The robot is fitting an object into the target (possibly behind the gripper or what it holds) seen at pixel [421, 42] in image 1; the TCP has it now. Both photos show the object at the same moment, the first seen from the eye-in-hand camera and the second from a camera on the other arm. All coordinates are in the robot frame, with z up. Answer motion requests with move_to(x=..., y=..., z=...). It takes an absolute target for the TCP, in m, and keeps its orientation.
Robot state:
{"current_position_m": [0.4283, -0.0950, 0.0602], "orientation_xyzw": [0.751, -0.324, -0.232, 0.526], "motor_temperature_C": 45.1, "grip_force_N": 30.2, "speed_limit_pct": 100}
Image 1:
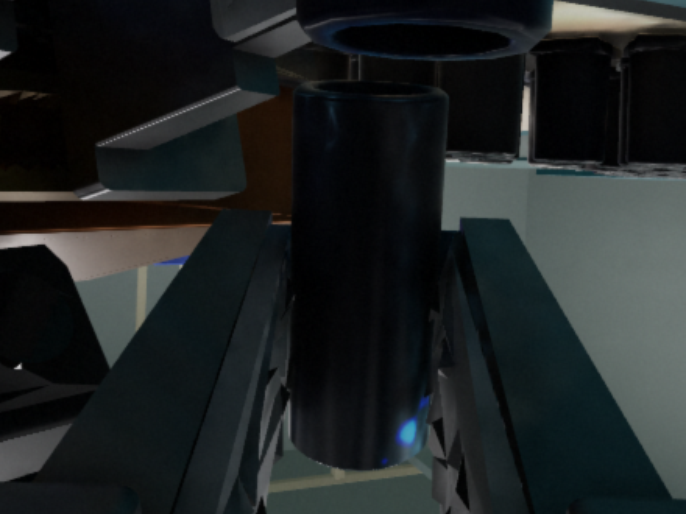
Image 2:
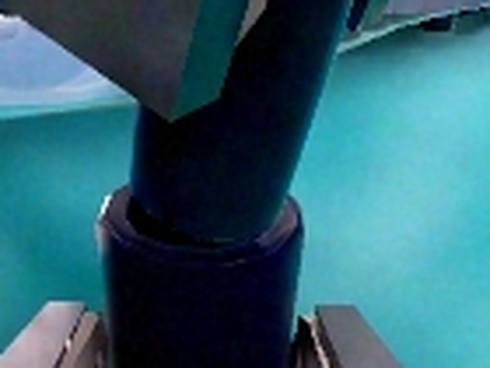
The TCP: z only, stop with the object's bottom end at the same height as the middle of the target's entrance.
move_to(x=0.4283, y=-0.0950, z=0.0569)
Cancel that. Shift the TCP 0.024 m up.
move_to(x=0.4283, y=-0.0950, z=0.0842)
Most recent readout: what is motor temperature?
45.1 C
